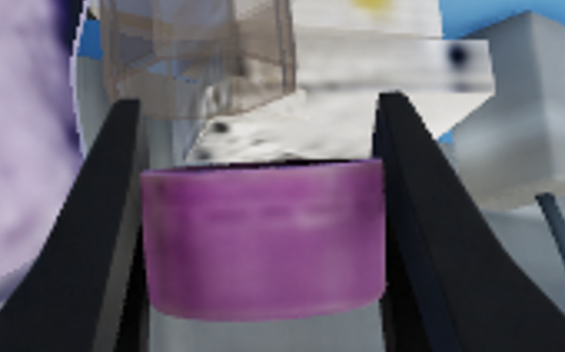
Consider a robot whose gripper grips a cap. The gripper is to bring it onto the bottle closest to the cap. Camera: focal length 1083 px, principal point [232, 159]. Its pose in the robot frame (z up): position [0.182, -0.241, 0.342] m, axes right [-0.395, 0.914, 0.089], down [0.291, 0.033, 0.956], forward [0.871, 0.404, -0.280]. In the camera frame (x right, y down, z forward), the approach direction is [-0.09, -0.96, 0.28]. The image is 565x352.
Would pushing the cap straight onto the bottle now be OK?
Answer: No. Tilt the cap's rear end 2 deg right and 18 deg toward the camera, pivoting on its leading end. Move the cap 6 mm left and 3 mm toward the camera. Then slide it straight on.

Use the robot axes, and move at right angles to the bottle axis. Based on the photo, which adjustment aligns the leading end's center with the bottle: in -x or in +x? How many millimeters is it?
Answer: 0 mm

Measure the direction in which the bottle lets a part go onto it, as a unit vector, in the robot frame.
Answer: [0.00, 0.00, -1.00]

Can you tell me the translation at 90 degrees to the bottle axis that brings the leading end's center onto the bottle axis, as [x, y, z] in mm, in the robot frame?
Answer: [-0.4, -7.0, 0.0]

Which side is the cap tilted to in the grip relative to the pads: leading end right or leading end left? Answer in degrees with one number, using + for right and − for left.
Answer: -2
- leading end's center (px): [259, 164]
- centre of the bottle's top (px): [202, 88]
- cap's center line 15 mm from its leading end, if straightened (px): [272, 285]
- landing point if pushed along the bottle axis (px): [252, 93]
